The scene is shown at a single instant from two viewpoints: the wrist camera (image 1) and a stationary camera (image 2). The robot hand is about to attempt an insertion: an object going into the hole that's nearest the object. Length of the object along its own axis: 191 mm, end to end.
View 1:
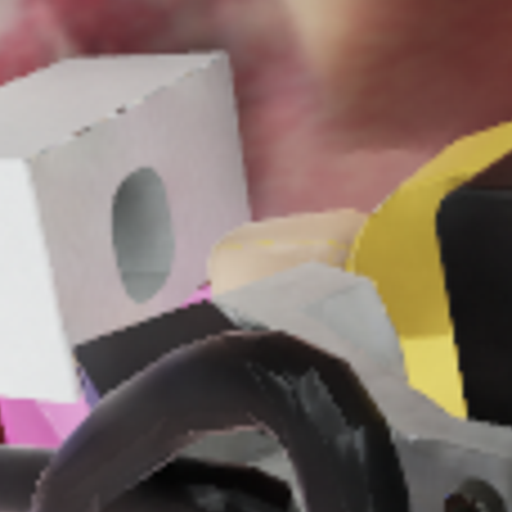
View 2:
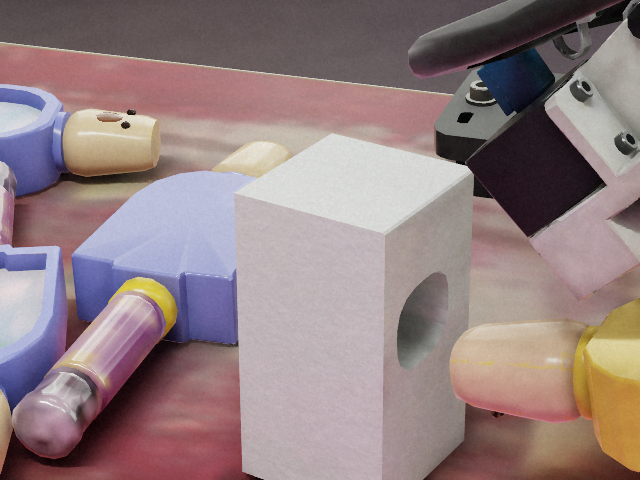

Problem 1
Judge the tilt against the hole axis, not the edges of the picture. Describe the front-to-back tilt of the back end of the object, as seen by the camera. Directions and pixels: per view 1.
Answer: Leaning toward the camera
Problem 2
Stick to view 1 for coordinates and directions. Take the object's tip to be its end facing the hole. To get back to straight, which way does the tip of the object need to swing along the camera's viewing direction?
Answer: Toward the camera
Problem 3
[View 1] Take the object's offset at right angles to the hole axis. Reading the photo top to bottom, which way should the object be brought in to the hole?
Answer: Toward the top
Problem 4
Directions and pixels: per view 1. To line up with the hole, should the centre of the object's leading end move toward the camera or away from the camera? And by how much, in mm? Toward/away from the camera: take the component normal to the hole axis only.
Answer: toward, 6.9 mm
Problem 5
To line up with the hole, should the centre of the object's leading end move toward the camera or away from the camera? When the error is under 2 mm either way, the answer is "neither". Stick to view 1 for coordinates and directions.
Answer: toward
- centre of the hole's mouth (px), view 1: (144, 234)
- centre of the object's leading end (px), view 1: (231, 276)
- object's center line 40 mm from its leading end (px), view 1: (394, 282)
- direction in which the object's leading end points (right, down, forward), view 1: [-0.83, -0.04, 0.56]
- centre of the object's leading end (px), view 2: (462, 363)
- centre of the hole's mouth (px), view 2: (423, 320)
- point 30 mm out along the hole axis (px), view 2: (521, 349)
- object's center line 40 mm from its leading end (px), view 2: (605, 373)
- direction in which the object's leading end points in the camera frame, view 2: [-0.87, -0.03, 0.49]
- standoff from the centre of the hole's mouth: 17.7 mm
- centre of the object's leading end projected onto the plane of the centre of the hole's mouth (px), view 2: (404, 346)
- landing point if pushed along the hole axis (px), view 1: (158, 273)
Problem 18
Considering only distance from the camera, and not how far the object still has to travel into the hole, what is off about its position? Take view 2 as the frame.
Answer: It is too close to the camera
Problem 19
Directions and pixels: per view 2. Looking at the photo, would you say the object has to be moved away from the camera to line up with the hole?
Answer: Yes
